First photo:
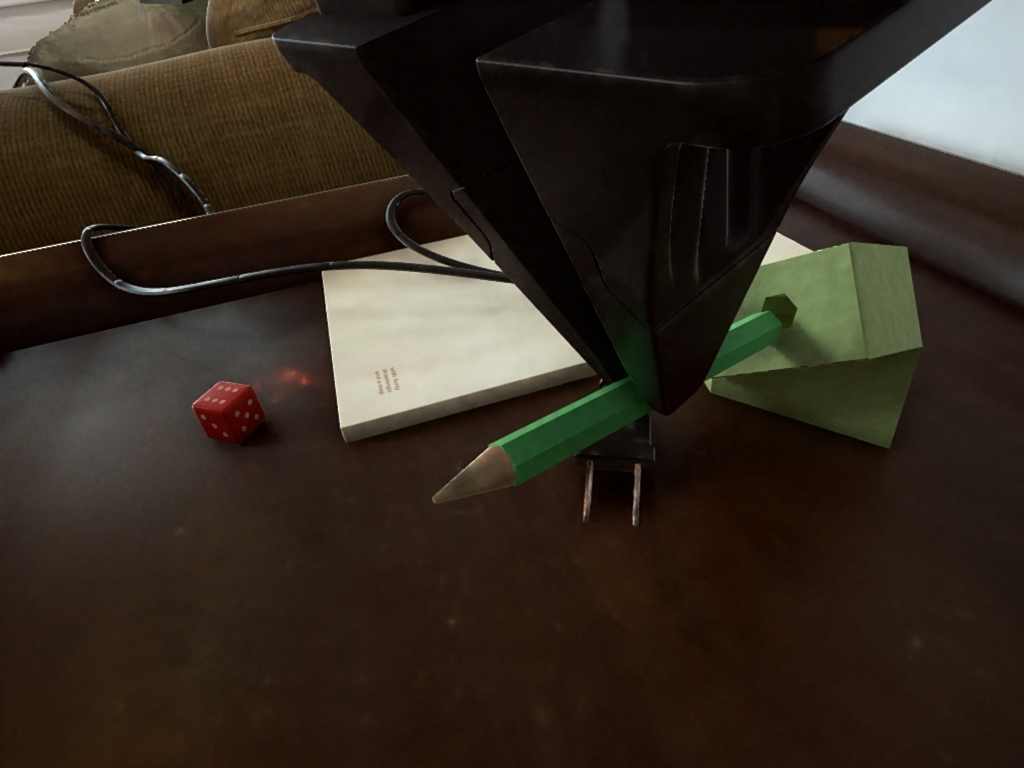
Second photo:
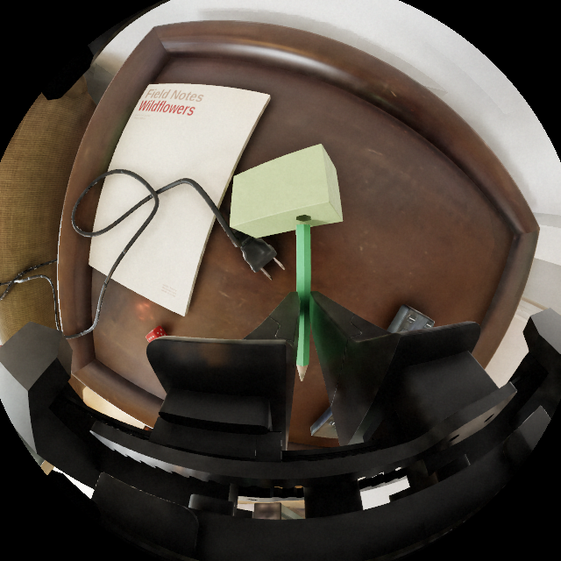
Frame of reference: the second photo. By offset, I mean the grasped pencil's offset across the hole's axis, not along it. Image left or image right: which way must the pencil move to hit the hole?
Image right

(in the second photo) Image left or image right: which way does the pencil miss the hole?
Image left

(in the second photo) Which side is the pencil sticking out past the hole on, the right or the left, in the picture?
left

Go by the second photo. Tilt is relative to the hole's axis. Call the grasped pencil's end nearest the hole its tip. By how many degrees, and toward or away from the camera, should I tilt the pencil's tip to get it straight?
14 degrees, away from the camera.

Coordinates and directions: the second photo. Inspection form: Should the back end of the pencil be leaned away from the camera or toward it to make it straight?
The back end should be leaned 14° toward the camera.

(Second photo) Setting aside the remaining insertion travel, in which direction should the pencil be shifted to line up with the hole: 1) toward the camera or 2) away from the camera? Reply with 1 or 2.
1
